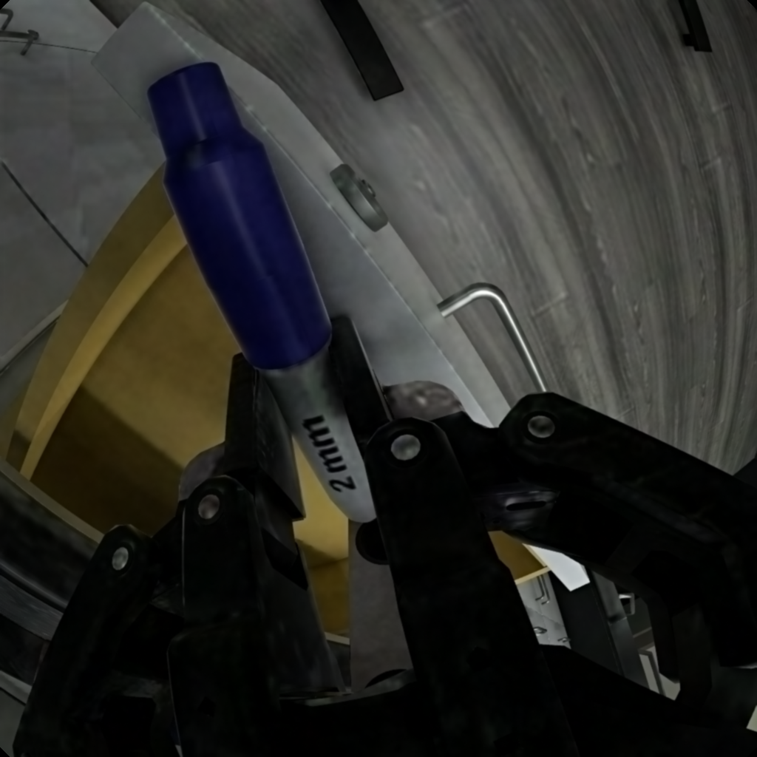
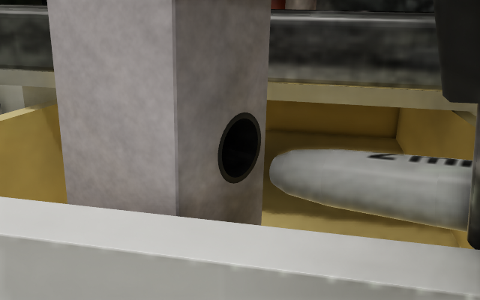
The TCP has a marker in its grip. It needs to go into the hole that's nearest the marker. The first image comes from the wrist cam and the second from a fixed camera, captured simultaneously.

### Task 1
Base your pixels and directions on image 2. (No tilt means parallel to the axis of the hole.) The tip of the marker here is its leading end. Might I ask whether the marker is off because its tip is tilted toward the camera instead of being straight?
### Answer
No
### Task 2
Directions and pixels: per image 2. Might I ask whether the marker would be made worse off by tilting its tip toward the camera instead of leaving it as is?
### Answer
No
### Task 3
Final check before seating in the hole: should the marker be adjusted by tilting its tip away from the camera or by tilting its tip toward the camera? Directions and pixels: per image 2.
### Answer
It should be adjusted by tilting its tip 2° toward the camera.
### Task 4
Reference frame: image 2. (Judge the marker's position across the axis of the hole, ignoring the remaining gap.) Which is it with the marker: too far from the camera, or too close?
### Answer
Too far from the camera, 7.8 mm.
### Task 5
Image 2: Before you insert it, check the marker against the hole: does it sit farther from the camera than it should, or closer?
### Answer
Farther
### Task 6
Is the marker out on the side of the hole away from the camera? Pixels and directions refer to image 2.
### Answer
Yes
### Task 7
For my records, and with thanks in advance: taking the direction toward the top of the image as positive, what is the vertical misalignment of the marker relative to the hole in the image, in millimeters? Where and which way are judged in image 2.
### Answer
-4.5 mm
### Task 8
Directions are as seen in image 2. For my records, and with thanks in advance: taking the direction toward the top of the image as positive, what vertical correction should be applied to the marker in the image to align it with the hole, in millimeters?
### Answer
+4.5 mm
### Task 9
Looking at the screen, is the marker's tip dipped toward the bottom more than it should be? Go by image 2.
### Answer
Yes
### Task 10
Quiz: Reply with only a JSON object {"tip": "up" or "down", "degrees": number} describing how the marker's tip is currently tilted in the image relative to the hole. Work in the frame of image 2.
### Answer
{"tip": "down", "degrees": 6}
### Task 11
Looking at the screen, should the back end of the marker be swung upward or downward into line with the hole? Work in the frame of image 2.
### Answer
downward
